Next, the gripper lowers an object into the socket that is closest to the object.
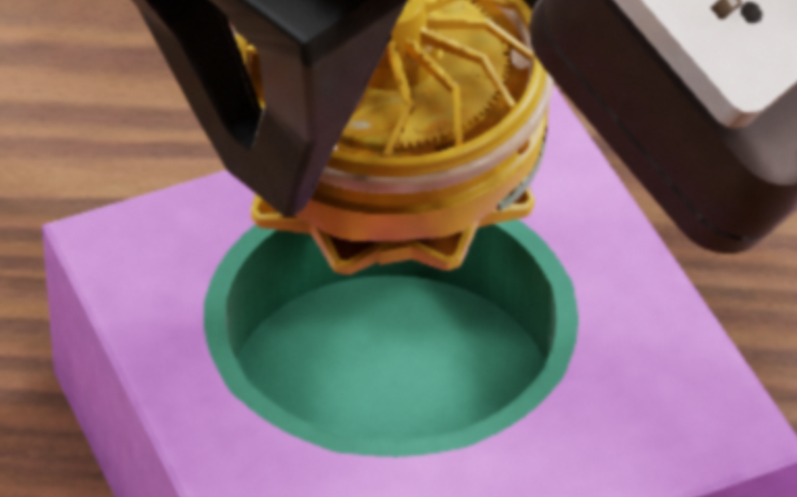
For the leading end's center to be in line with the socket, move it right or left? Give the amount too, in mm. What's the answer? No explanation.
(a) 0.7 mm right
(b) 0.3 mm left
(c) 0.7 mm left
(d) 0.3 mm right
a
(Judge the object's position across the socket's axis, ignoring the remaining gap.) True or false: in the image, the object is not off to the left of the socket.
False
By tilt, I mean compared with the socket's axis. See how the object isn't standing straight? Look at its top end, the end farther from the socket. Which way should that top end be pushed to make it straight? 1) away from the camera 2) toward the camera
1
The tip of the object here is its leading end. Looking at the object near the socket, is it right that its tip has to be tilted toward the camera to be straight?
Yes
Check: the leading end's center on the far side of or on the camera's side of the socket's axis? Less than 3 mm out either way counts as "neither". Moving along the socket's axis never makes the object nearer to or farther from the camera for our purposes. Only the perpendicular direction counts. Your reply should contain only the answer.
neither
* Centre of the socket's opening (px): (391, 314)
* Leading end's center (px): (388, 160)
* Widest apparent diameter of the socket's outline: 331 px
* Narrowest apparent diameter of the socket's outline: 242 px
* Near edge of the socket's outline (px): (390, 441)
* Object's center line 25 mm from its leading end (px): (390, 50)
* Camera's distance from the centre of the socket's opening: 58.5 cm
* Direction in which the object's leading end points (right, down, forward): [-0.01, 0.72, 0.69]
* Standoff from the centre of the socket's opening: 36.1 mm
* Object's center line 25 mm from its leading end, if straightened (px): (389, 44)
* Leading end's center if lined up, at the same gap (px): (392, 158)
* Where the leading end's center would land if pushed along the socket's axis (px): (387, 316)
